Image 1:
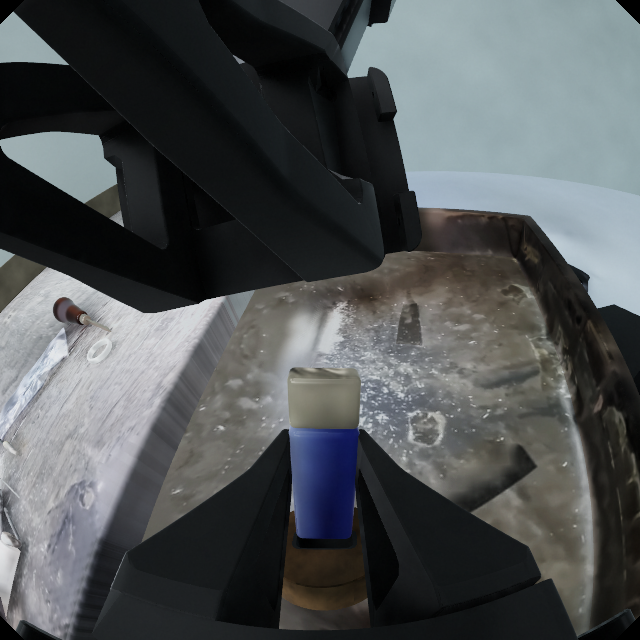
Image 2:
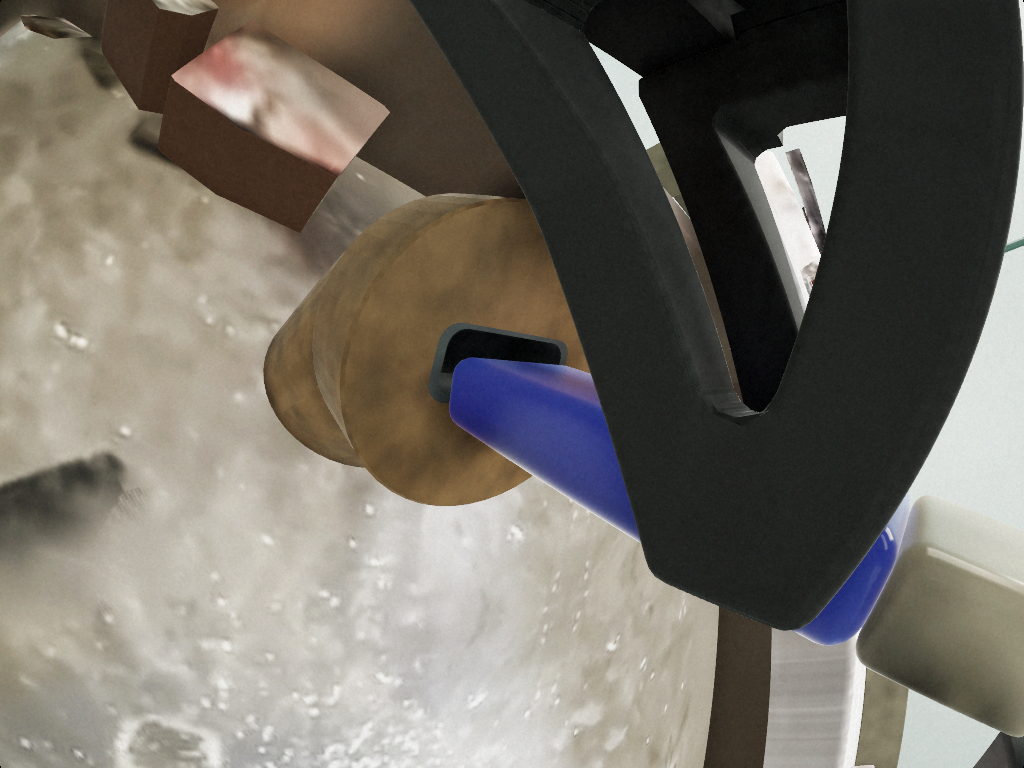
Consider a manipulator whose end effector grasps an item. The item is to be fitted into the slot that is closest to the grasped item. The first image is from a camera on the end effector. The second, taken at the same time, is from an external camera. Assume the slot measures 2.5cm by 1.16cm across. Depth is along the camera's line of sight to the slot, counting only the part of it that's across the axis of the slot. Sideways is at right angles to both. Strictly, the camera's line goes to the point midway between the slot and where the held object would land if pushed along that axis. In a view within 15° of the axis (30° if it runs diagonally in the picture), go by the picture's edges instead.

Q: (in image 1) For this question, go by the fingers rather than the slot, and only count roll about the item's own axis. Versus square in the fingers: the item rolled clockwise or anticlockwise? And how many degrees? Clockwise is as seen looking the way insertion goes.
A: Clockwise, 2°
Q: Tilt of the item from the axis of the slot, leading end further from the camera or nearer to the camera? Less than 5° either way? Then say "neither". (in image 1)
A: Further
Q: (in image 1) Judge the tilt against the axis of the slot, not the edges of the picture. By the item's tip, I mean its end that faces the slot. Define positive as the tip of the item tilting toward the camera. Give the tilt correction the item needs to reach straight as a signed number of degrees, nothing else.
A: 9
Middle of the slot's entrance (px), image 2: (505, 369)
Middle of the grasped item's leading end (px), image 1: (323, 532)
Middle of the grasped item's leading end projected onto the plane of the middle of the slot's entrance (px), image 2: (501, 385)
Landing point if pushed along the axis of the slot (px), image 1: (324, 535)
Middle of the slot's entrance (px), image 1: (324, 539)
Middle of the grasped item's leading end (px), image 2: (508, 390)
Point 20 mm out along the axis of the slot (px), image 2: (589, 421)
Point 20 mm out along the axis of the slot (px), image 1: (321, 507)
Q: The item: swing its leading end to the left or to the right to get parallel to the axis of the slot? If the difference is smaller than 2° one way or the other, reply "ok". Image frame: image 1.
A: Right
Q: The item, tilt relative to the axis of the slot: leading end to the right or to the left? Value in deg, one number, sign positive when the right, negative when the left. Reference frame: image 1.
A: -4
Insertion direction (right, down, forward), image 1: [0.07, 1.00, 0.05]
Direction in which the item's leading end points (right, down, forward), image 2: [-0.56, -0.24, 0.80]
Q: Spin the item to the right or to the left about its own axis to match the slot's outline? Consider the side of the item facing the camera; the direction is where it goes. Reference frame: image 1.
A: Left
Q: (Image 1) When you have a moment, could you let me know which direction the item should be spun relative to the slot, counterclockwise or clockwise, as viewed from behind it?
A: Clockwise
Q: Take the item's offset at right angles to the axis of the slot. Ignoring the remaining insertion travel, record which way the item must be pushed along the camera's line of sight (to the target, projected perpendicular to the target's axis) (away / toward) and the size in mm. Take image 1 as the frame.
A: Toward, 3 mm
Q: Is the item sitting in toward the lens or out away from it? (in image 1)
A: out
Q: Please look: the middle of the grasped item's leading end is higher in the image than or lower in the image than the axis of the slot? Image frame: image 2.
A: Lower
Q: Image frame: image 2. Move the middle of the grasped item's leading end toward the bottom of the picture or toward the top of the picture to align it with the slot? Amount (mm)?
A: Up, 3 mm
